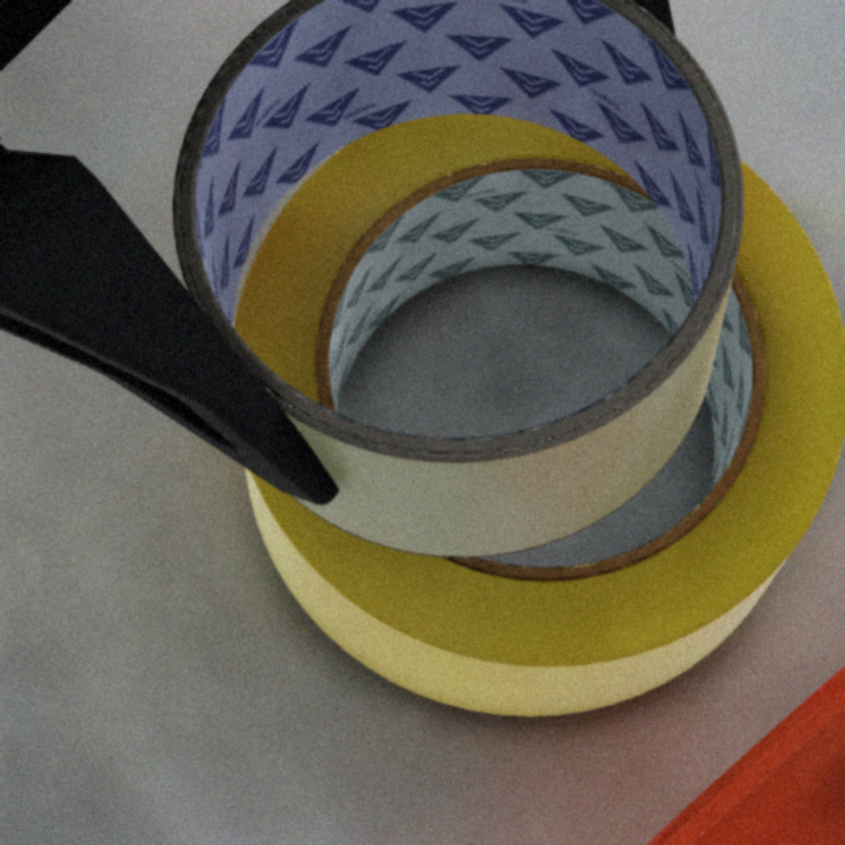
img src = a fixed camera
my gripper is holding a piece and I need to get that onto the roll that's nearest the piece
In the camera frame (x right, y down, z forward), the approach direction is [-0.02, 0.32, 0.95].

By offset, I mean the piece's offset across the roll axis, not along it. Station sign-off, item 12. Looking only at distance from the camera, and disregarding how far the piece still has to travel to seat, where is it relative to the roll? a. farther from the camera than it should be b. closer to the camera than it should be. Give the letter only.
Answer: b
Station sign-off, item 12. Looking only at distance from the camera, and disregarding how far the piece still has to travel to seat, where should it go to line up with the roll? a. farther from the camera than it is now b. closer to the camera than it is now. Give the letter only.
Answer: a
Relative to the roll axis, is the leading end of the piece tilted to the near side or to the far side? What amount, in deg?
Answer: 1.8° to the near side
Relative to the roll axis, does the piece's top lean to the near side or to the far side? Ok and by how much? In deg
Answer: 1.8° to the far side
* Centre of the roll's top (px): (541, 361)
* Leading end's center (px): (463, 318)
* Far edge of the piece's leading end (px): (501, 99)
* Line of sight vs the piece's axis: 23.9°
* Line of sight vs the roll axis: 20.8°
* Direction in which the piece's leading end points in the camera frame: [0.04, 0.36, 0.93]
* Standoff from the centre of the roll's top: 32.5 mm
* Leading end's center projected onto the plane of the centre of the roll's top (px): (456, 385)
